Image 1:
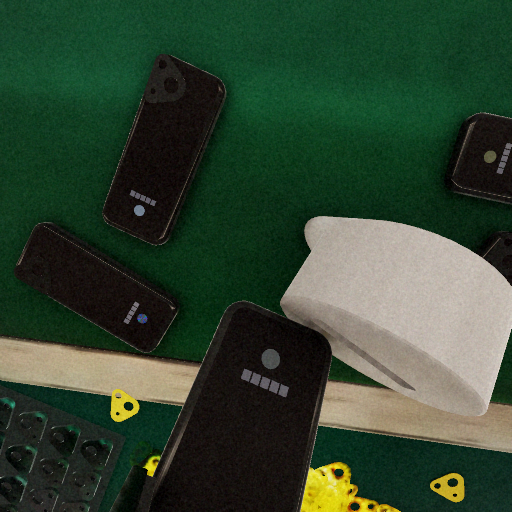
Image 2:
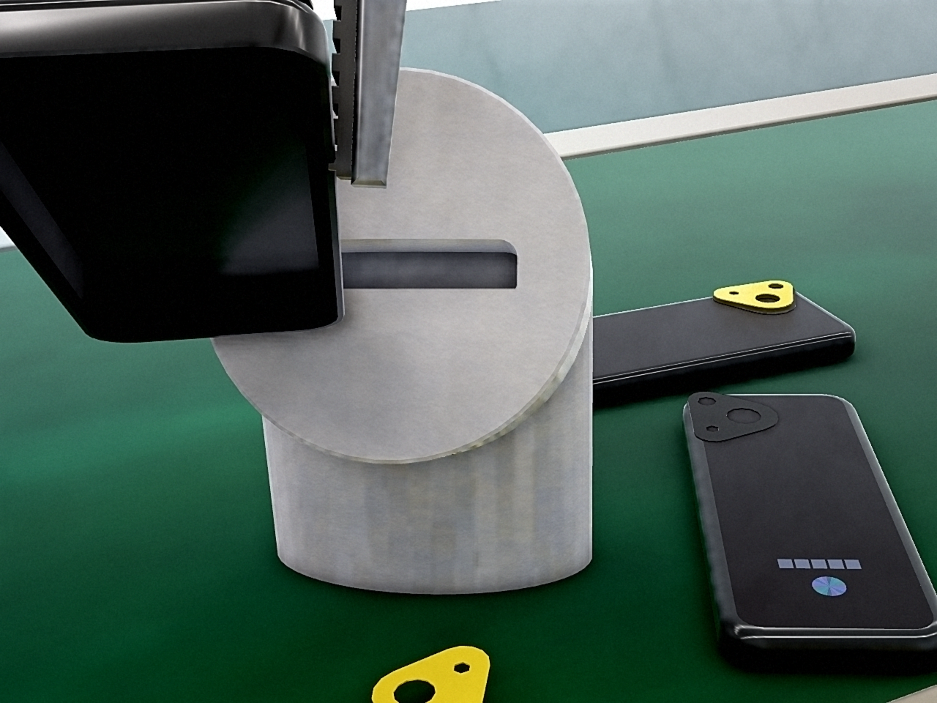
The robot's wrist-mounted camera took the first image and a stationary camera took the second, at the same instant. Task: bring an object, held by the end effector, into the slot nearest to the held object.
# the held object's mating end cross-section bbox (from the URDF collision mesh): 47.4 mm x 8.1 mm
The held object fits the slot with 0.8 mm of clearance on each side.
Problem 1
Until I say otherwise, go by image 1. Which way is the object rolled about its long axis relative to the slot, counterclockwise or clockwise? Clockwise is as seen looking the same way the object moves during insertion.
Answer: counterclockwise
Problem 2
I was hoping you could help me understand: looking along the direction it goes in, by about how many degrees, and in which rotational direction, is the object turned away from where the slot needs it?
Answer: 6° counterclockwise
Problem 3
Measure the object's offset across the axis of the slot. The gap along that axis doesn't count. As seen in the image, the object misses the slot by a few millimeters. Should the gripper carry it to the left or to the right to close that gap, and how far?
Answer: To the right, 33.8 mm
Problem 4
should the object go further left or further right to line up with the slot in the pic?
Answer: further right
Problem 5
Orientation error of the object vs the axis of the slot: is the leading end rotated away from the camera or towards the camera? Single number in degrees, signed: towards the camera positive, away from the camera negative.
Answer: -7
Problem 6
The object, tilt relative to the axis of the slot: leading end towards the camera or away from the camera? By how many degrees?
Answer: 7° away
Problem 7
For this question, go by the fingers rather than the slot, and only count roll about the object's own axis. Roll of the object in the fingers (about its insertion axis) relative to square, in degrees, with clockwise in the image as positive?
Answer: -6°
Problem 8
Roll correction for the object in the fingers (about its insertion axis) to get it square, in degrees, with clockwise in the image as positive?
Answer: 6°
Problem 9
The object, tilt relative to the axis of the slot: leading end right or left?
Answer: left
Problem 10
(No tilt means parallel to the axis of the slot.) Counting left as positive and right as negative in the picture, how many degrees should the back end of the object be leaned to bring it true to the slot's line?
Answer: 14°
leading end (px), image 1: (282, 317)
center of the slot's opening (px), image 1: (362, 354)
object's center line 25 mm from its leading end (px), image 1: (263, 378)
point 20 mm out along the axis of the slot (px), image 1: (339, 402)
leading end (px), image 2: (219, 318)
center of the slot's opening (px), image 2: (390, 263)
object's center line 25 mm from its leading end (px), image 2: (203, 278)
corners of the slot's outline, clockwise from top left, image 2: (266, 239), (517, 238), (516, 288), (265, 288)
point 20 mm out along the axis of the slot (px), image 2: (370, 250)
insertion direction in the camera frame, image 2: [0.11, 0.05, 0.99]
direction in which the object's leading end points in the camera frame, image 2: [-0.08, 0.25, 0.96]
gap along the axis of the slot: 4.7 mm
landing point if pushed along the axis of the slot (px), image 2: (226, 320)
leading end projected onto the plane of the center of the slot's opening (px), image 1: (288, 308)
